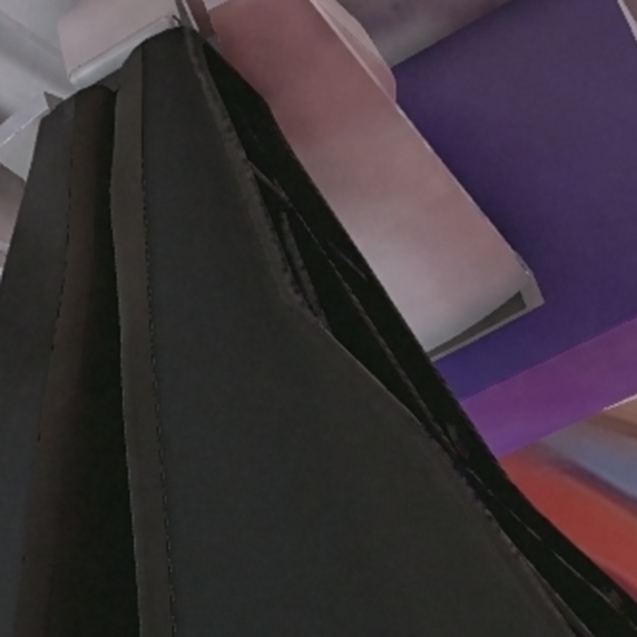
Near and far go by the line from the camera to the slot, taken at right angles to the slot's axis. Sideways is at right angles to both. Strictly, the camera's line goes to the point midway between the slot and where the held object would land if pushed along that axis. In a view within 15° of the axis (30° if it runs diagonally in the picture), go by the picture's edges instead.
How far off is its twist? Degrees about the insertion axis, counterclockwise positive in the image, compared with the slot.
+5

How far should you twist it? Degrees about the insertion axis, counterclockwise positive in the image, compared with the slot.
-5

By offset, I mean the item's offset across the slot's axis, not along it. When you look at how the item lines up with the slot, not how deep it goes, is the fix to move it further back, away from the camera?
Yes

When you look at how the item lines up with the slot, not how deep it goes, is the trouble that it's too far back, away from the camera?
No

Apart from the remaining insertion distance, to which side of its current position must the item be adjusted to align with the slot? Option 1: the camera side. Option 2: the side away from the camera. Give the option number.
2

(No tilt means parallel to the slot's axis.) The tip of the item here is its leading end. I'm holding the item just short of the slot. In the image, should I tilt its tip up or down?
Up

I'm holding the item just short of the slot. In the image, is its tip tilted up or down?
Down

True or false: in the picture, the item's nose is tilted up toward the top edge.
False

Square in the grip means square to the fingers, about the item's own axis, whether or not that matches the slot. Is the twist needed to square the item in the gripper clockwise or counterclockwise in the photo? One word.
clockwise

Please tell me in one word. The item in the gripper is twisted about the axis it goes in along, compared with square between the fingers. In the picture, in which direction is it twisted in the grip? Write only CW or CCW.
CCW

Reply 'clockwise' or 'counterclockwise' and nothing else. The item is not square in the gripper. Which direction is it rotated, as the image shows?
counterclockwise

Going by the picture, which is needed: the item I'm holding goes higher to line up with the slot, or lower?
lower

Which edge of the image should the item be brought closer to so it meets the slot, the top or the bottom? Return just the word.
bottom

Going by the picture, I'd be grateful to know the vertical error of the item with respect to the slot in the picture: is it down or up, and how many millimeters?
Up, 2.0 mm
